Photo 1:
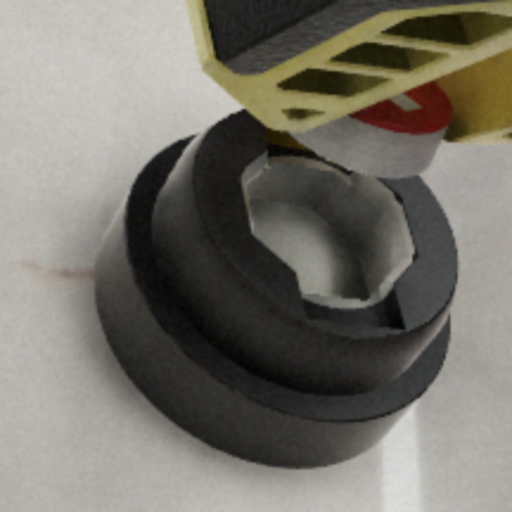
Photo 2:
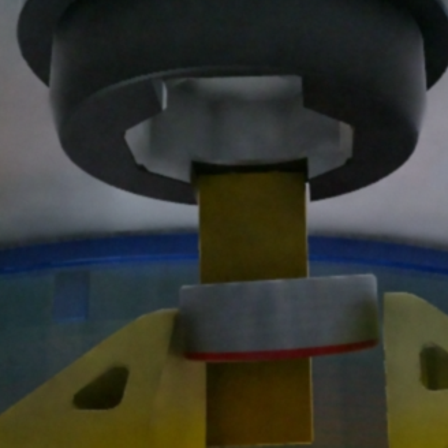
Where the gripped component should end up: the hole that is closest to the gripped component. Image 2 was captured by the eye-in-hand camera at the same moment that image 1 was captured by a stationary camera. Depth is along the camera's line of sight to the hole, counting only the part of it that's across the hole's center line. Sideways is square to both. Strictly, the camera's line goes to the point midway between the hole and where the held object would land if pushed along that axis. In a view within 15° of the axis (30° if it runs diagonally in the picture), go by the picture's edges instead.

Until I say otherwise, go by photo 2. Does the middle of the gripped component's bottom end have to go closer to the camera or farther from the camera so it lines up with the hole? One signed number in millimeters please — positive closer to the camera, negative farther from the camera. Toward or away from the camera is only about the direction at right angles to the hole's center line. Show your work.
Photo 2: leading end at [278, 279], hole at [240, 142]
Photo 1: leading end at [353, 132], hole at [332, 225]
Let g be the gap along the axis, d the offset away from photo 2's camera, and s the offset to the right in photo 2
s ≈ 4.2 mm
In photo 2 it looks 15.4 mm out along the axis: 0.92 g + 0.4 d - 0.01 s = 15.4
In photo 1 it looks -5.0 mm across the axis (right is positive): -0.56 d - 0.83 s = -5.0
Solving: g = 15.6 mm, d = 2.7 mm
Final answer: 2.7

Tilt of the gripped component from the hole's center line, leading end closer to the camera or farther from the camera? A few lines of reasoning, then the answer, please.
If it were straight, the gripped component would be seen about 74° from end-on
It's seen about 90° from end-on
Its rear end leans 90 - 74 = 16° farther from the camera, so its leading end points closer to the camera
Final answer: Closer

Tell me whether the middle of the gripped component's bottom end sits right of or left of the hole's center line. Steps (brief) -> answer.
Leading end at [278, 279], hole at [240, 142]
Gap along the axis ≈ 15.7 mm
Pushed straight in, it lands at [276, 151]
Its miss has a component of 36.3 px right
Scale that way ≈ 8.61 px/mm
Offset = 36.3 / 8.61 = 4.2 mm
Final answer: Right

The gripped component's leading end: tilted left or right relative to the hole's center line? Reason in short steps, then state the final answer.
Leading end at [278, 279]
10 mm back along its center line: [283, 369]
If it were straight, that would be at [279, 368]
The difference has a component of 4.1 px right
At about 9.1 px/mm, that's 4.1 / 9.1 = 0.5 mm
Its rear end leans asin(0.5 / 10) = 3° that way, so its leading end points left
Final answer: Left

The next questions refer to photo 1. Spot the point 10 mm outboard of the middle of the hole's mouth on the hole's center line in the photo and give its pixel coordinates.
[365, 180]

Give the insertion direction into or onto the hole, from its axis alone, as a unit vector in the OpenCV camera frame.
[-0.41, 0.64, 0.65]

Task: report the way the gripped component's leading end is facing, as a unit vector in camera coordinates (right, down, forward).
[-0.33, 0.83, 0.46]

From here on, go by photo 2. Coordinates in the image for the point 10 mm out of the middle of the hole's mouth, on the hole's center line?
[240, 225]

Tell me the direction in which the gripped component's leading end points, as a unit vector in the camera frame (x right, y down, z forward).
[-0.06, -0.99, 0.09]

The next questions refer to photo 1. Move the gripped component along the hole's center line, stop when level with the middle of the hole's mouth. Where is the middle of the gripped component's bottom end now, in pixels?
[303, 204]

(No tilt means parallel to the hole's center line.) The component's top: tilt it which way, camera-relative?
Toward the camera.

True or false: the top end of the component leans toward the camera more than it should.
False
